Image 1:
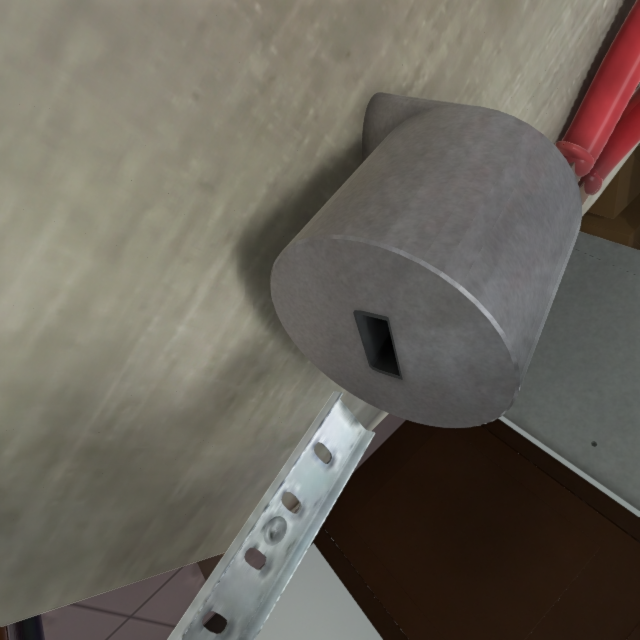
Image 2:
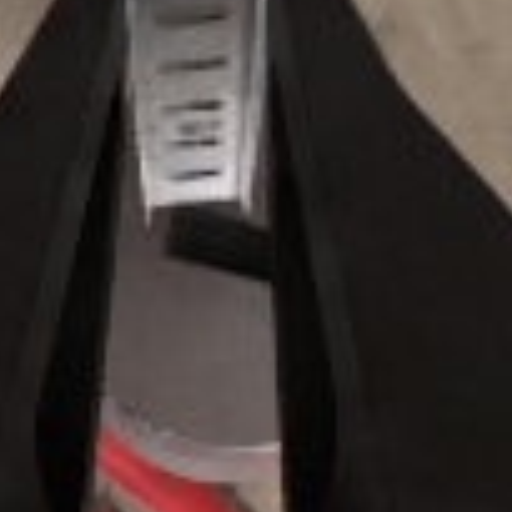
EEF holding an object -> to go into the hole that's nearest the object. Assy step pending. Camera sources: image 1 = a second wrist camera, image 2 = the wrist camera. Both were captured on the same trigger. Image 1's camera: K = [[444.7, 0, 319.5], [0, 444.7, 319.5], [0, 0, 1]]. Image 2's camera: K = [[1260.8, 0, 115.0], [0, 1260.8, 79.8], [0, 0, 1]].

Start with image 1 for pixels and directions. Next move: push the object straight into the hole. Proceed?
Not yet. Tilt the object's rear end 2° toward the viewer, pivoting on its leading end. Turn it 21° clockwise, as seen from its rear end. Shift the object 3.5 mm to the left and 6.6 mm toward the viewer. Then guide it straight in.
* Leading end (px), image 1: [354, 412]
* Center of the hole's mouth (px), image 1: [378, 345]
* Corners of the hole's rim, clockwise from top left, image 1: [355, 312], [387, 320], [400, 376], [371, 367]
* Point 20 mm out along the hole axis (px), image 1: [339, 408]
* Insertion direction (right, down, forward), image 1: [0.52, -0.69, 0.50]
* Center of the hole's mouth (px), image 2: [236, 247]
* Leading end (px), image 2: [196, 209]
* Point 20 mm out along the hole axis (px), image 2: [243, 214]
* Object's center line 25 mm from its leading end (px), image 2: [196, 152]
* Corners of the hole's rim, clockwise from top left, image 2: [183, 208], [303, 239], [291, 287], [170, 255]
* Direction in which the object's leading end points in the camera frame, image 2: [0.06, 0.42, 0.91]
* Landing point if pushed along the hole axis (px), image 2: [194, 236]
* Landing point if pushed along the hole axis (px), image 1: [383, 364]

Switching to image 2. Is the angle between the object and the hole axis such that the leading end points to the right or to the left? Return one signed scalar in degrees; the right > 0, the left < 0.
+1

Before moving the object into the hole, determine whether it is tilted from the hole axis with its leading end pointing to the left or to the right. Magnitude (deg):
1° right
